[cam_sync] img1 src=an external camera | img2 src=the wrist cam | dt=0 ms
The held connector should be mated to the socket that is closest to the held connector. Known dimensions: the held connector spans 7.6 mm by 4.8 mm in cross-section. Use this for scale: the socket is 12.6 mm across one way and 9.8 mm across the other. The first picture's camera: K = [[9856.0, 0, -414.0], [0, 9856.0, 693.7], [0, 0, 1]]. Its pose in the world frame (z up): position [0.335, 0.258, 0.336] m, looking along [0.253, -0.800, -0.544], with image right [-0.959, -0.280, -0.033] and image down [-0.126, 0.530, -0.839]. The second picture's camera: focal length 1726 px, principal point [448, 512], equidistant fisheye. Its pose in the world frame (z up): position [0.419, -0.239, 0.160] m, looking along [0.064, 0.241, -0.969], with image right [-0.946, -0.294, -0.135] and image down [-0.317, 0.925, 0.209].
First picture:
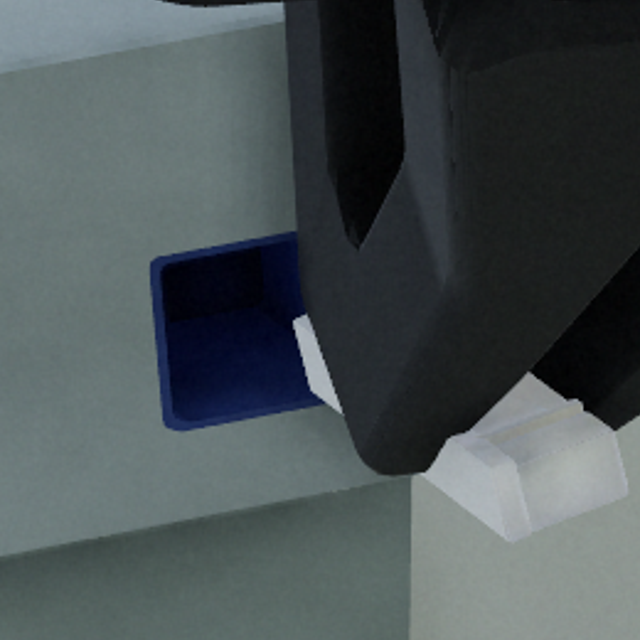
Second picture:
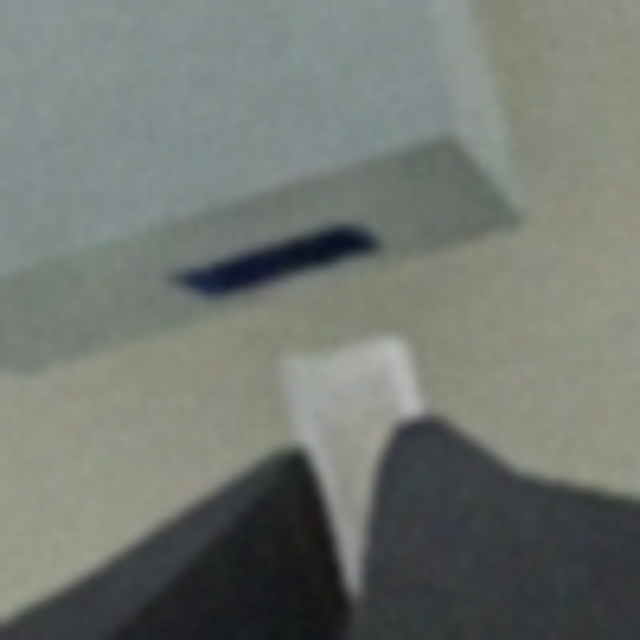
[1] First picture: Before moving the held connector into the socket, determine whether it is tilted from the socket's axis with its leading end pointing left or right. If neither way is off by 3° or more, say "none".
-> none
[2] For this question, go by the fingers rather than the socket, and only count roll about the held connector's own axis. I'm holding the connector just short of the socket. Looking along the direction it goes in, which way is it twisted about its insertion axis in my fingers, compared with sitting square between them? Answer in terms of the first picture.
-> Counterclockwise
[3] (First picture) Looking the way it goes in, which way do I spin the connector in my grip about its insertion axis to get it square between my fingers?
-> Clockwise
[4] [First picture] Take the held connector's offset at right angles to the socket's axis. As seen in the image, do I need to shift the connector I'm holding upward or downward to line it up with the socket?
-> downward
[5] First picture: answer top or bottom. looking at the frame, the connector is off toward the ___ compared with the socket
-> top
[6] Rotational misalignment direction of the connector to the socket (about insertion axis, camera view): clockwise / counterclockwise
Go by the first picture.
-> counterclockwise
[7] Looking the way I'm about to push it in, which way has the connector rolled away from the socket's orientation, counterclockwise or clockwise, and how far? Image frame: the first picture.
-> Counterclockwise, 10°.
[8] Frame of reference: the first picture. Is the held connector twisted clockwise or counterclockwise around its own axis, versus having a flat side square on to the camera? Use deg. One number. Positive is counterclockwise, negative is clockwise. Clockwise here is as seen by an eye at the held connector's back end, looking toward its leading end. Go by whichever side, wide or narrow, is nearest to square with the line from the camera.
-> -36
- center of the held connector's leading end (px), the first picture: [360, 333]
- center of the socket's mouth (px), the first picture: [268, 325]
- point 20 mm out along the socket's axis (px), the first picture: [391, 417]
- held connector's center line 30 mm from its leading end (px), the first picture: [556, 478]
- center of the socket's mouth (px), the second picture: [279, 262]
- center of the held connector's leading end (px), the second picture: [340, 345]
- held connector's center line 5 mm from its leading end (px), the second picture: [357, 415]
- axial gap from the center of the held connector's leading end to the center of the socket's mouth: 0.71 cm
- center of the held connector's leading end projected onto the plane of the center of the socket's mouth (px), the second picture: [317, 247]
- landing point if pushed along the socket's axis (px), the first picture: [317, 302]
